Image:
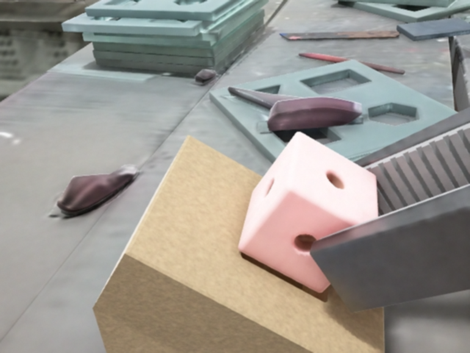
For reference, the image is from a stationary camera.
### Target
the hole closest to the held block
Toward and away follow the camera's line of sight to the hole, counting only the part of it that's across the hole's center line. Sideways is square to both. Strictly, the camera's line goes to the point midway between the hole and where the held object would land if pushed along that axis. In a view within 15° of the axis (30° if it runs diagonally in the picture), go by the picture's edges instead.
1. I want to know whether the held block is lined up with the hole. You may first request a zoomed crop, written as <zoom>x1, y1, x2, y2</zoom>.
<zoom>160, 143, 370, 353</zoom>
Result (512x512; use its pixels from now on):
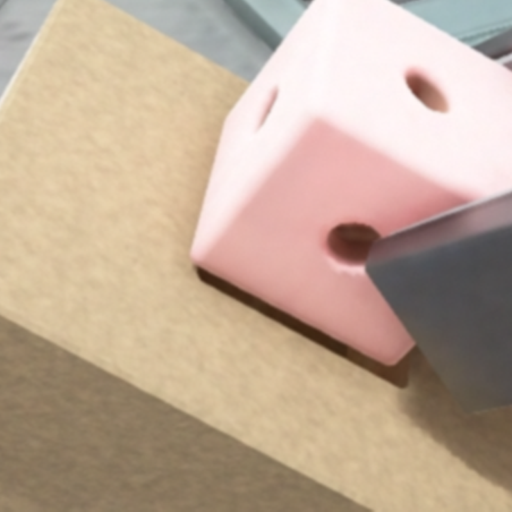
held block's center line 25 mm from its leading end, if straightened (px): (409, 115)
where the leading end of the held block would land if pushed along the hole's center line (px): (301, 240)
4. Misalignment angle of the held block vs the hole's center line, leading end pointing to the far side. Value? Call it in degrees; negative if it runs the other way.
-0.6
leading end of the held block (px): (302, 238)
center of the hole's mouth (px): (317, 252)
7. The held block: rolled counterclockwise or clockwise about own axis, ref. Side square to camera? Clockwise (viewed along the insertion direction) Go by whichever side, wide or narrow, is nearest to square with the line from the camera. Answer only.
counterclockwise
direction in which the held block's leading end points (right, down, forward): [-0.46, 0.67, 0.58]
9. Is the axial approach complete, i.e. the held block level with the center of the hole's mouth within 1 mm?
yes
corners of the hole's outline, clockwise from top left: (237, 127), (421, 230), (407, 392), (194, 277)
